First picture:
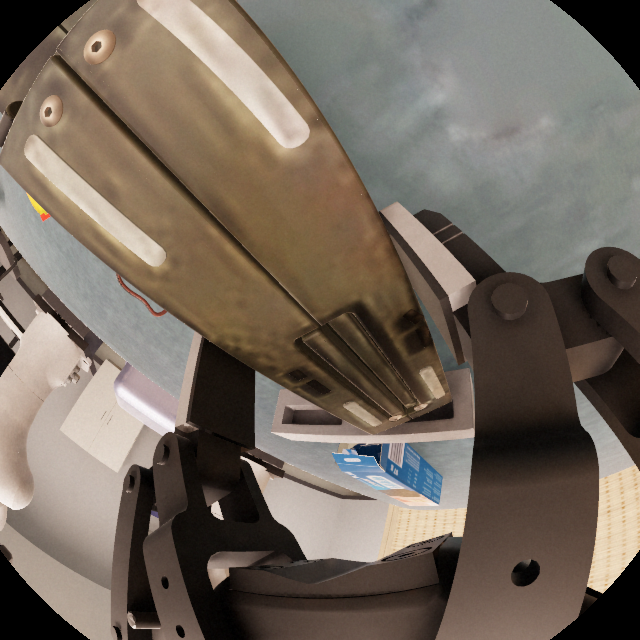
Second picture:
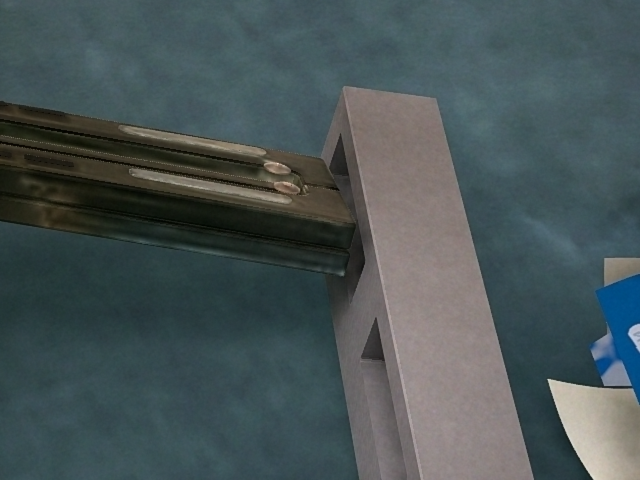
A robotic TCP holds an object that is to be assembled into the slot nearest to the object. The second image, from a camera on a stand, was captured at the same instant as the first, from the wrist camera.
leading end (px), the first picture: [408, 408]
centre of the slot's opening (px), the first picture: [410, 410]
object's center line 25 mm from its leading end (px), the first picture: [398, 397]
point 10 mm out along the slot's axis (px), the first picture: [405, 405]
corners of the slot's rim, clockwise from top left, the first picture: [371, 401], [452, 392], [453, 418], [369, 424]
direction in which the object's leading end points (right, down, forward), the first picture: [0.50, 0.52, 0.69]
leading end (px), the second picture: [334, 215]
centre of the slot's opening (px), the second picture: [345, 216]
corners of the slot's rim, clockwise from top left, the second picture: [340, 131], [365, 261], [350, 305], [326, 174]
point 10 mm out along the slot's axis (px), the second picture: [311, 212]
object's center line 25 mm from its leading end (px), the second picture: [249, 201]
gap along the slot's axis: 3 mm
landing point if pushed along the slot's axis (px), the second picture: [345, 216]
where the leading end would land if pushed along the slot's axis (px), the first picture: [409, 410]

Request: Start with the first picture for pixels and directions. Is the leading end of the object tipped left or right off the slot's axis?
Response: left

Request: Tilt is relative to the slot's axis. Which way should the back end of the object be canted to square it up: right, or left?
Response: It should be canted left.

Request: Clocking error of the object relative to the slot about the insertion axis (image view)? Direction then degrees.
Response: CCW 20 deg

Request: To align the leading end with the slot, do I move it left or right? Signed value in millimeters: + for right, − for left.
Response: 0

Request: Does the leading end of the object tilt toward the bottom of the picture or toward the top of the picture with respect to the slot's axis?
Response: up

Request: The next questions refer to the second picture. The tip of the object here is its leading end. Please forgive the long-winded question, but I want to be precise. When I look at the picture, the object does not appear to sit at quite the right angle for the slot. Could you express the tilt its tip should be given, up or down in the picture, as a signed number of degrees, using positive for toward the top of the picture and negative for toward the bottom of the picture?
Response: +3°

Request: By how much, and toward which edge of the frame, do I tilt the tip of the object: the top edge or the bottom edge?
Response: 3° toward the top edge
